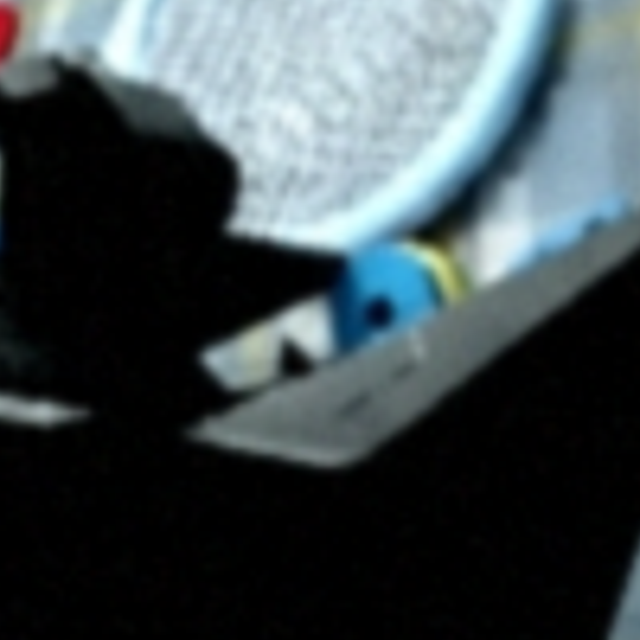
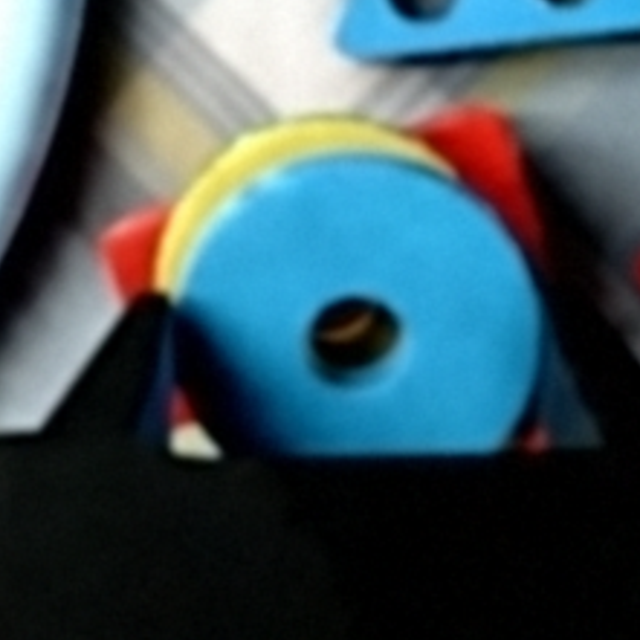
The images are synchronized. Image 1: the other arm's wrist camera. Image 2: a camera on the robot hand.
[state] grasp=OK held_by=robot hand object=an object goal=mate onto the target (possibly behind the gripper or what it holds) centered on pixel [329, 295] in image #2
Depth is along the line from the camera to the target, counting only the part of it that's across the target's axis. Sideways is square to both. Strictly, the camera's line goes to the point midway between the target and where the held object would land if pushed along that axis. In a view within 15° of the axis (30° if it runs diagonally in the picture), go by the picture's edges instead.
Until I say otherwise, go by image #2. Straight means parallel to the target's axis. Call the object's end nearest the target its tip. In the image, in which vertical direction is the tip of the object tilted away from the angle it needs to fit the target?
Up
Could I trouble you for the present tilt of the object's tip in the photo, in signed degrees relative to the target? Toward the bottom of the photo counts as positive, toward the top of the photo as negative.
-9°
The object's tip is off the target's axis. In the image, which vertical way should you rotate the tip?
Down
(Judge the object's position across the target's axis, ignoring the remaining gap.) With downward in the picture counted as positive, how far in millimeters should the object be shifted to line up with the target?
-2.5 mm
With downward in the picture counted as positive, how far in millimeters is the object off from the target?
+2.5 mm
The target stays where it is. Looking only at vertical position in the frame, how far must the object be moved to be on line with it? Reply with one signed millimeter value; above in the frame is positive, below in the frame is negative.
+2.5 mm
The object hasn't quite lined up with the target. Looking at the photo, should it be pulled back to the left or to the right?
It should be pulled back to the left.
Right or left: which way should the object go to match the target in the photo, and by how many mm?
Left, 3.1 mm
